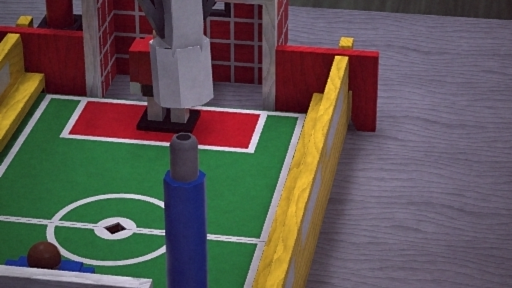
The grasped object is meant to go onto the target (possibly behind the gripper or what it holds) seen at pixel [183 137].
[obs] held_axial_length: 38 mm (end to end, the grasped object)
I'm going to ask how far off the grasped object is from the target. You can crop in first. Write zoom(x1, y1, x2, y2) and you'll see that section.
zoom(90, 0, 280, 190)
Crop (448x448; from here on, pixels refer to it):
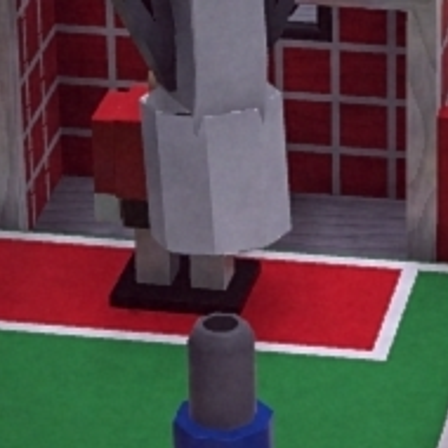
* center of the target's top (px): [220, 323]
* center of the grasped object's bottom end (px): [221, 234]
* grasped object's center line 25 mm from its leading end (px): [205, 38]
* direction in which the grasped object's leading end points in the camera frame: [0.06, 0.93, 0.35]
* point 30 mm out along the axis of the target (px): [214, 104]
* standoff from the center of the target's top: 12.8 mm
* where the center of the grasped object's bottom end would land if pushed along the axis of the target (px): [223, 325]
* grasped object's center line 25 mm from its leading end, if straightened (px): [216, 47]
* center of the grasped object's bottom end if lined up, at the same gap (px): [218, 232]
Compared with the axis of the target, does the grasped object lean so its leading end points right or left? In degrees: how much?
right, 3°
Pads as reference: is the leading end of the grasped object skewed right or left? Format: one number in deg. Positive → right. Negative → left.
0
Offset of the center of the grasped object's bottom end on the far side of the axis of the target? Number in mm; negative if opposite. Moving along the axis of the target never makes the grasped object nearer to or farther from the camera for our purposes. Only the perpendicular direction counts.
-0.6
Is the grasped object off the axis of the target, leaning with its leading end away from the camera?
no
